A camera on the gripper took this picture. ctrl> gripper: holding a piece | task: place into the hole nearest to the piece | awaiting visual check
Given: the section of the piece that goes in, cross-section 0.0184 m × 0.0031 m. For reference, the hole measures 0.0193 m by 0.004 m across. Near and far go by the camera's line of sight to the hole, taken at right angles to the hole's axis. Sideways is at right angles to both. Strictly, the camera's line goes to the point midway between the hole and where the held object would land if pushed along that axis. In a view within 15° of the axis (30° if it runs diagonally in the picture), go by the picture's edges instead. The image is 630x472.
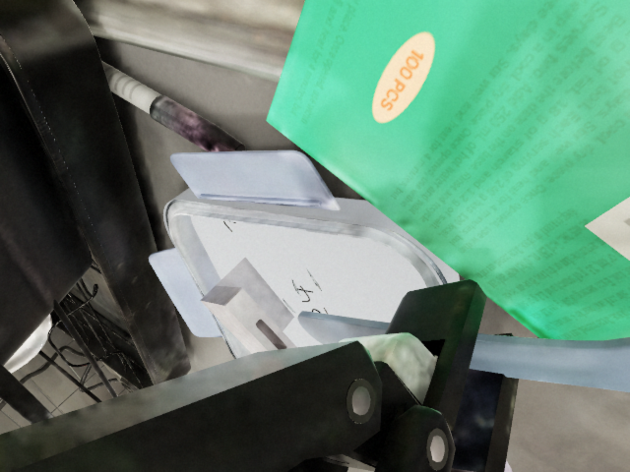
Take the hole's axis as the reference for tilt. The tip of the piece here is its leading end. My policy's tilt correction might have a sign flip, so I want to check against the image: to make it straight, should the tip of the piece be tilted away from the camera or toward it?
The tip should be tilted away from the camera.

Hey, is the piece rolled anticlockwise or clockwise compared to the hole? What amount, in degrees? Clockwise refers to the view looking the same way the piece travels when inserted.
anticlockwise, 2 deg

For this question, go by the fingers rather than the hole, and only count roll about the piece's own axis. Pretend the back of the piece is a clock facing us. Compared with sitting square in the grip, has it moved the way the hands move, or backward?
It has moved backward, 4°.

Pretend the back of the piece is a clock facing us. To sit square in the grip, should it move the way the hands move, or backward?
It should move the way the hands move, 4°.

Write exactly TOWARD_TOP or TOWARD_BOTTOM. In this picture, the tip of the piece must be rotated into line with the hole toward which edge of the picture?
TOWARD_TOP

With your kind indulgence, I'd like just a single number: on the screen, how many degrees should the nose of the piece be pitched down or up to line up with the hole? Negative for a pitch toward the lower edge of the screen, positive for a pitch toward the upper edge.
+4°
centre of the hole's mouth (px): (271, 336)
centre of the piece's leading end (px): (306, 327)
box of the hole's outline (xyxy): [254, 318, 287, 353]
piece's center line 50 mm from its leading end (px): (400, 338)
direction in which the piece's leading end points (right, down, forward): [-0.56, 0.12, 0.82]
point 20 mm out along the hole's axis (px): (289, 342)
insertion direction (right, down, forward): [-0.47, 0.09, 0.88]
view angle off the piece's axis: 33 deg
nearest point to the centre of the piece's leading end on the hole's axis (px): (302, 346)
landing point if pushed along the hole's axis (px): (275, 320)
